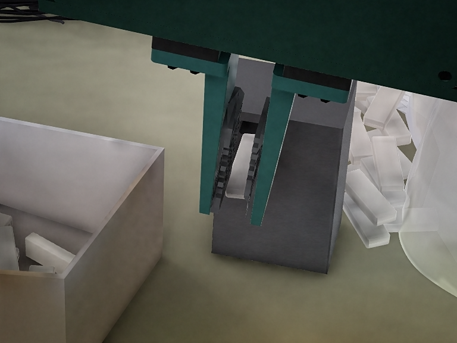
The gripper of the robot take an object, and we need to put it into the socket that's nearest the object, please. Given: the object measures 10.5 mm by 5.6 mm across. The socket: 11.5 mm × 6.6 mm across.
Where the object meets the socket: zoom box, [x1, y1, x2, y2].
[190, 100, 300, 210]
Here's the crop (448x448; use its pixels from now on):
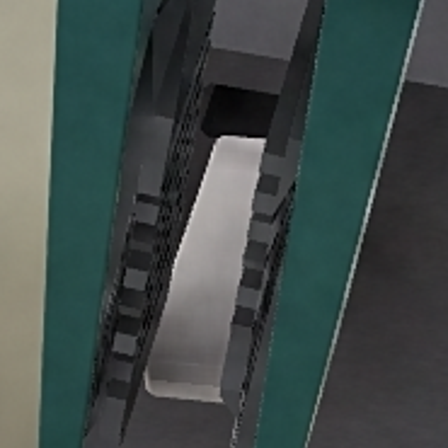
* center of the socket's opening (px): (259, 118)
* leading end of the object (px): (272, 156)
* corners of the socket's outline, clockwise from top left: (202, 81), (319, 101), (315, 155), (199, 135)
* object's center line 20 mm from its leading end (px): (225, 296)
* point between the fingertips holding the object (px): (189, 389)
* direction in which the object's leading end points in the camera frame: [0.23, -0.68, 0.69]
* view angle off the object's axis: 45°
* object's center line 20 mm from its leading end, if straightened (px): (229, 281)
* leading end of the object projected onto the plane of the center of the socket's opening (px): (274, 148)

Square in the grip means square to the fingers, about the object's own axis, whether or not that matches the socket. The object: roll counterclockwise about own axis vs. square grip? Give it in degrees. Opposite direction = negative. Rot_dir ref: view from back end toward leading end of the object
11

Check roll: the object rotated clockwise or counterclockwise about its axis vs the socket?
counterclockwise

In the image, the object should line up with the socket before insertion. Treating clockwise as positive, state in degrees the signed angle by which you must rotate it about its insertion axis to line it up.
+7°

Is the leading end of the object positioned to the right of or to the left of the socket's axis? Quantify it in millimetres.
2 mm right

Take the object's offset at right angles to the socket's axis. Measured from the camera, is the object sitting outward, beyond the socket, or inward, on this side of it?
Outward

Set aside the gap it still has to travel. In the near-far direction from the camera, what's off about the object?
It's too far from the camera.

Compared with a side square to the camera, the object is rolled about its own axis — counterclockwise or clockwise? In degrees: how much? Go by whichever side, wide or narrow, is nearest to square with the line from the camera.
18° counterclockwise

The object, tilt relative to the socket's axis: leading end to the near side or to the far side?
near side

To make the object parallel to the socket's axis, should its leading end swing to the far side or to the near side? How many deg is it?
6° to the far side
